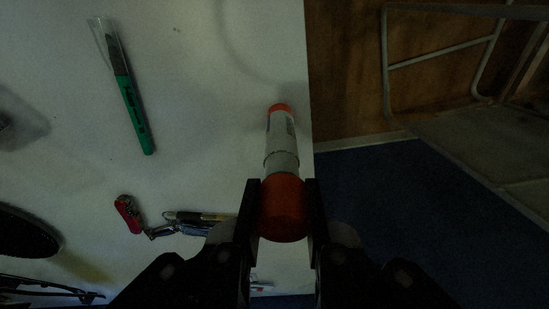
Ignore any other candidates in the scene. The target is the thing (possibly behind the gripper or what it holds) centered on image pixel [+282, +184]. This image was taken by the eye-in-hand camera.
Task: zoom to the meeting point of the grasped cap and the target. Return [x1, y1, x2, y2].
[250, 130, 390, 270]
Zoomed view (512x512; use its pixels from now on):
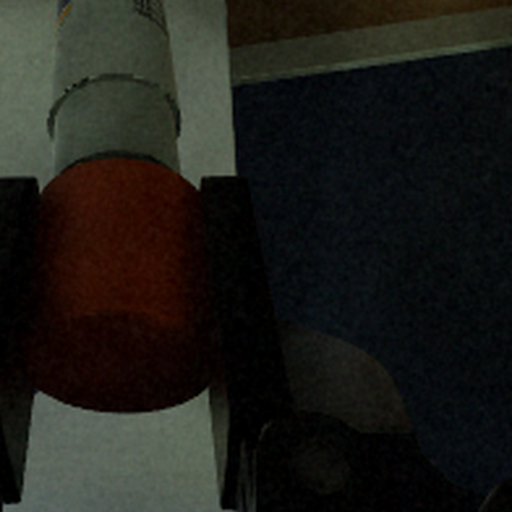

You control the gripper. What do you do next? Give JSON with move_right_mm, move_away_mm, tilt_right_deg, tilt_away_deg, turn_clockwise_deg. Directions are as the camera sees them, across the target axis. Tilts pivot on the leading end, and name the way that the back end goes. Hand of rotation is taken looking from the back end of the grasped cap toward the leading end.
{"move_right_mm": -0.6, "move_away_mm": 8.8, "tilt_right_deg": 3, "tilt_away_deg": -1, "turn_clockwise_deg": 0}
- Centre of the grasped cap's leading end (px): [121, 217]
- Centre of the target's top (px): [116, 198]
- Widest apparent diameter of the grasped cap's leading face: 173 px
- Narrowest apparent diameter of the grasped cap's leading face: 112 px
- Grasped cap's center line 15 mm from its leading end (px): [118, 300]
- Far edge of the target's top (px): [118, 241]
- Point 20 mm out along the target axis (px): [120, 293]
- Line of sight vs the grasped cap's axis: 51°
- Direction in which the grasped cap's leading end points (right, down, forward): [0.06, -0.65, 0.76]
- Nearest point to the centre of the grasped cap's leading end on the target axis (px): [118, 253]
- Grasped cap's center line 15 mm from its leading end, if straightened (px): [124, 299]
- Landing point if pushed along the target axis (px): [118, 163]
